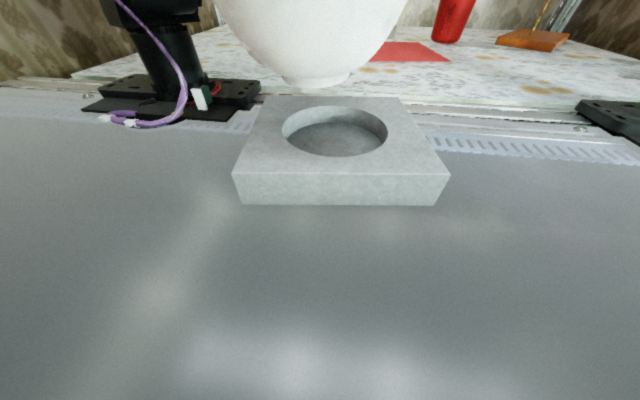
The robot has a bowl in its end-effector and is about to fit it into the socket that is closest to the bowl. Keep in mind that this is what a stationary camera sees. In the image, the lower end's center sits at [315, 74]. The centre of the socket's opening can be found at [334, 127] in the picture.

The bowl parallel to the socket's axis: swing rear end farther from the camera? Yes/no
Yes

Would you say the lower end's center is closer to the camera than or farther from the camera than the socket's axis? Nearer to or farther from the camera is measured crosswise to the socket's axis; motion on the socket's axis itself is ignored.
Farther

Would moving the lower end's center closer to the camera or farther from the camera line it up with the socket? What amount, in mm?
Closer, 11.6 mm

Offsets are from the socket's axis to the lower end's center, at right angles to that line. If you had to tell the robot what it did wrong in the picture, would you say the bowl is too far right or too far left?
I'd say it's too far left.

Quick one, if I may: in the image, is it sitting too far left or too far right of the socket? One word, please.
left
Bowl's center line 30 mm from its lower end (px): [313, 22]
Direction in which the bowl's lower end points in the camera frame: [0.04, 0.64, 0.77]
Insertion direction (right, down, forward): [-0.01, 0.70, 0.72]
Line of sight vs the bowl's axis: 70°
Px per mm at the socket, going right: 1.2

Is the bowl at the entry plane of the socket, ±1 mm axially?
No
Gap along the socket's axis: 35.5 mm
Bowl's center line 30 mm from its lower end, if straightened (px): [315, 22]
